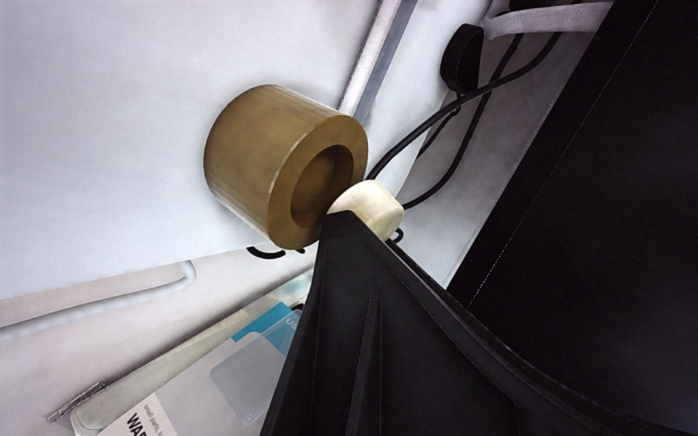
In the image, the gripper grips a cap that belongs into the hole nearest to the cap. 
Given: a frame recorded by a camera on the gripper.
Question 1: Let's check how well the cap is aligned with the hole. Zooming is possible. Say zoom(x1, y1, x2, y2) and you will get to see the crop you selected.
zoom(230, 130, 400, 300)
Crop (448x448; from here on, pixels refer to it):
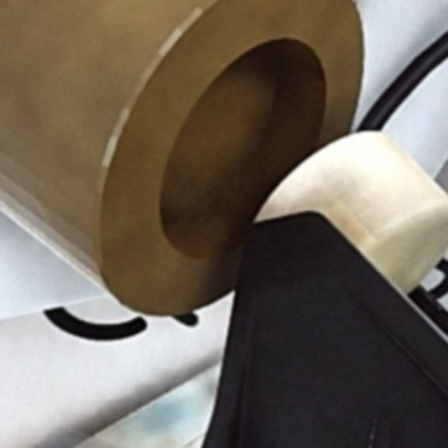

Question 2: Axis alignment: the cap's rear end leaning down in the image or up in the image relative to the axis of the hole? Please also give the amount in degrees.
16° down

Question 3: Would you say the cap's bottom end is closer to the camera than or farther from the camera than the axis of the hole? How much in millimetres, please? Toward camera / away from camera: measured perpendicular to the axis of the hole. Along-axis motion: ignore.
18.0 mm farther

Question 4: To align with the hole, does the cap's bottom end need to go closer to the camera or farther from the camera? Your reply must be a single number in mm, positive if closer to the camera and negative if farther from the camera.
18.0

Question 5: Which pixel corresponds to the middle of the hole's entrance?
(250, 154)

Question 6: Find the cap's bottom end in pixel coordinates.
(323, 202)

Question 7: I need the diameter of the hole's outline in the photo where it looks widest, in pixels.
245

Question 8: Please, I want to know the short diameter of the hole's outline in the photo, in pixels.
129

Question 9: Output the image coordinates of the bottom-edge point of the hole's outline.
(188, 258)

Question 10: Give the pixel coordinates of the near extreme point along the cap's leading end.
(283, 178)

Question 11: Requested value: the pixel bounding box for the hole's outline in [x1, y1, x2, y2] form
[160, 38, 325, 258]

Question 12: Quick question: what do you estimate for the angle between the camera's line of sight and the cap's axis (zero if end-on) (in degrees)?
65

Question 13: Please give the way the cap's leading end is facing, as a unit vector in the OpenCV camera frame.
[-0.59, -0.69, 0.41]

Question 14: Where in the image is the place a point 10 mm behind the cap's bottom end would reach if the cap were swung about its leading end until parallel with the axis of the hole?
(372, 232)

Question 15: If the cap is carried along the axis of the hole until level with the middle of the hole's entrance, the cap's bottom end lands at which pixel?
(297, 186)
